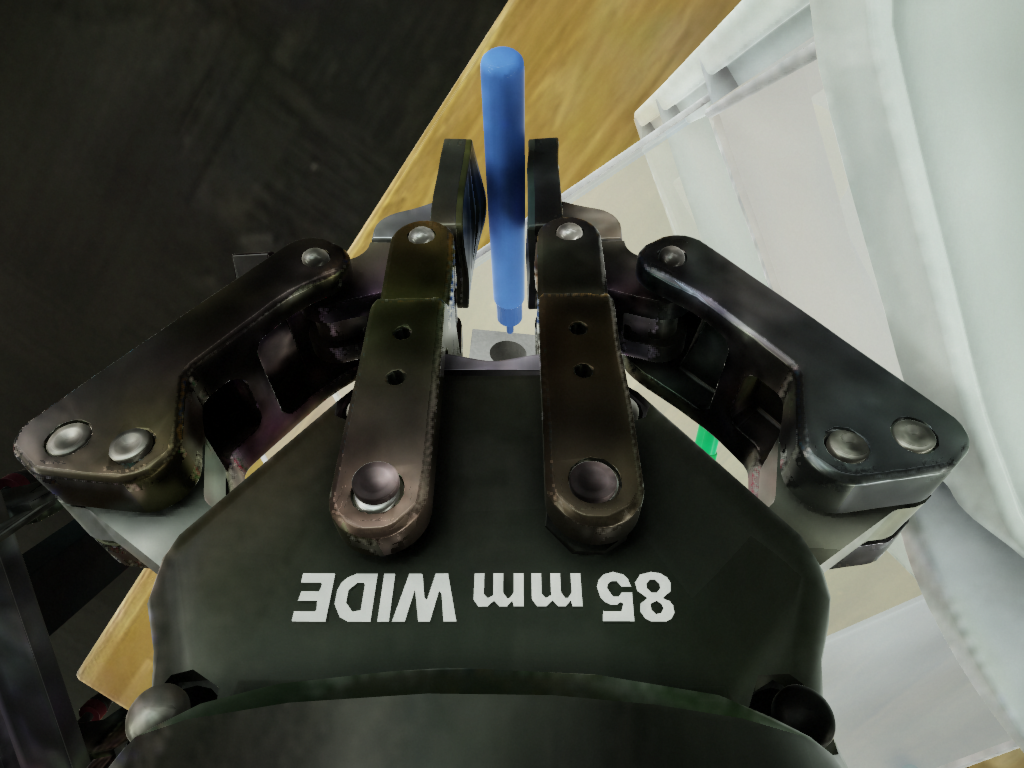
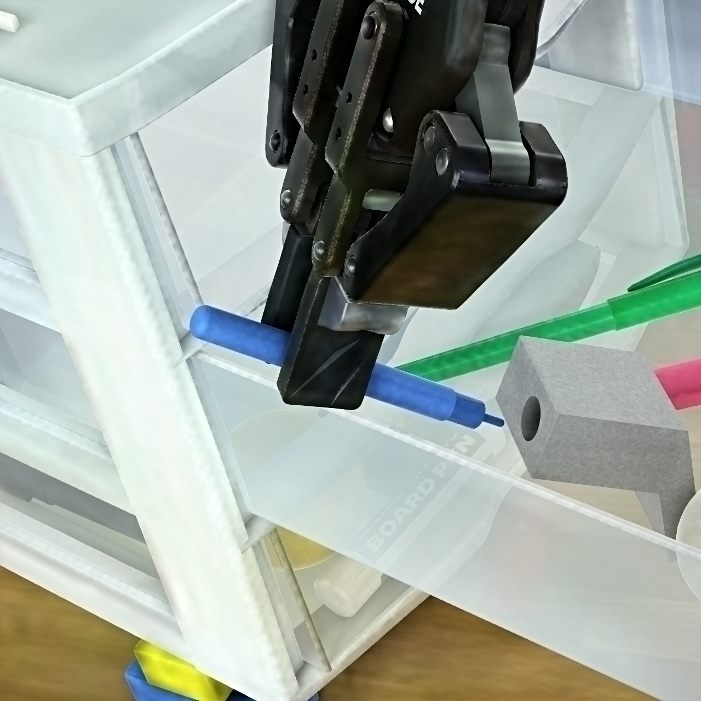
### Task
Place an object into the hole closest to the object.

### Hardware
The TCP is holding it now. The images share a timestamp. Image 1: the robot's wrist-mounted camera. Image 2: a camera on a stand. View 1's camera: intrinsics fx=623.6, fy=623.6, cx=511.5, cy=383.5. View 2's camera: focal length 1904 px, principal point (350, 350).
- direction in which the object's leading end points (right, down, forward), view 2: [0.82, 0.28, 0.51]
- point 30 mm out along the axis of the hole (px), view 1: (517, 283)
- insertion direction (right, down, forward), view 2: [0.94, 0.13, 0.32]
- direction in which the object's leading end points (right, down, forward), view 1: [0.01, 0.47, 0.88]
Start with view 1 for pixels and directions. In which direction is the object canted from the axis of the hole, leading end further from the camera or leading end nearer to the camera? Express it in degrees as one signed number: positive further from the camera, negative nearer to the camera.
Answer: 15
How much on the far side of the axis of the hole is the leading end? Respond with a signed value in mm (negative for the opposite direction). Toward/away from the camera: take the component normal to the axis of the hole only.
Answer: 3
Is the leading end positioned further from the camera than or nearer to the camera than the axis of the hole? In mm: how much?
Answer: 3 mm further
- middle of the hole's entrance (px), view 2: (530, 418)
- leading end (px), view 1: (510, 332)
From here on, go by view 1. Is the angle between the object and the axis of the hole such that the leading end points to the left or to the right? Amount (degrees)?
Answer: 5° right
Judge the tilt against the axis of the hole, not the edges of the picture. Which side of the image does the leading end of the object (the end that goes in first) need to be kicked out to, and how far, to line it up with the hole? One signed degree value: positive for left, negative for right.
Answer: 5°
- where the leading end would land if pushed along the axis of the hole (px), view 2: (527, 427)
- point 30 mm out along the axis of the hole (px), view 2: (429, 405)
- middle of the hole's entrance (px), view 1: (508, 353)
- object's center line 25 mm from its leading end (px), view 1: (508, 286)
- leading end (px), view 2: (503, 423)
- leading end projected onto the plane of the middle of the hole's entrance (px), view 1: (508, 347)
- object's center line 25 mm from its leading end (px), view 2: (431, 399)
